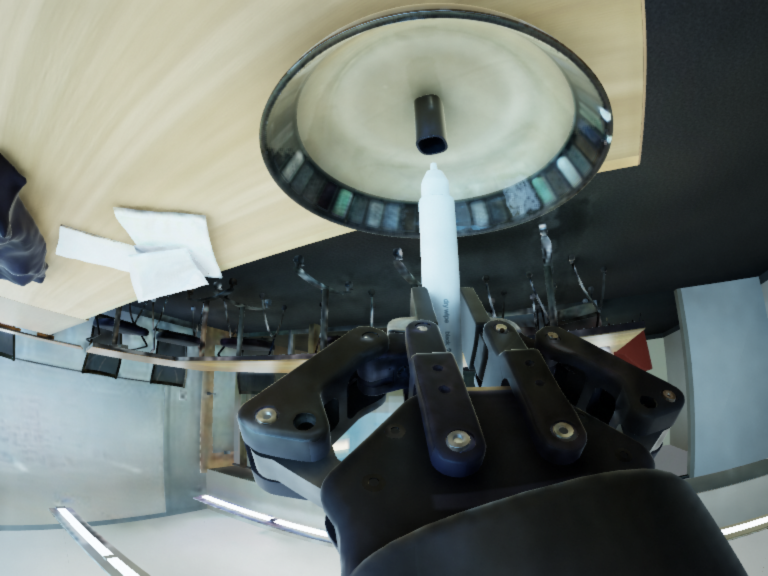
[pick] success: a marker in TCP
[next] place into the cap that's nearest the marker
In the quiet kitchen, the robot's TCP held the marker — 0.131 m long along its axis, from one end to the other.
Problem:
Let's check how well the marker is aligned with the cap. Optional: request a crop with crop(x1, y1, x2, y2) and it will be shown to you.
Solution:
crop(340, 70, 490, 220)
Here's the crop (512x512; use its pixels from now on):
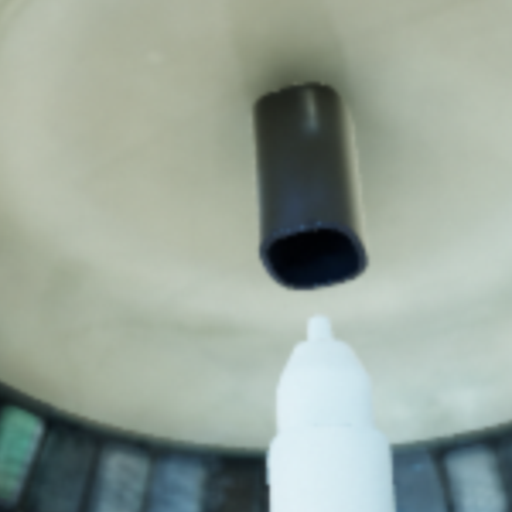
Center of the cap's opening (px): (314, 257)
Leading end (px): (318, 318)
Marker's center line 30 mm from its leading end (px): (330, 482)
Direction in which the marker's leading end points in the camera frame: [0.00, -0.96, 0.28]
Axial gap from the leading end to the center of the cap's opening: 18.2 mm
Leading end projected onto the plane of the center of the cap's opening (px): (311, 232)
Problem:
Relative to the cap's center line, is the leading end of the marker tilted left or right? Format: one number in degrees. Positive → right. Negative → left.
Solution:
+0.3
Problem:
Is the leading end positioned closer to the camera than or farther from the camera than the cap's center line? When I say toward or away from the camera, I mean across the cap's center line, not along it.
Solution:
Closer
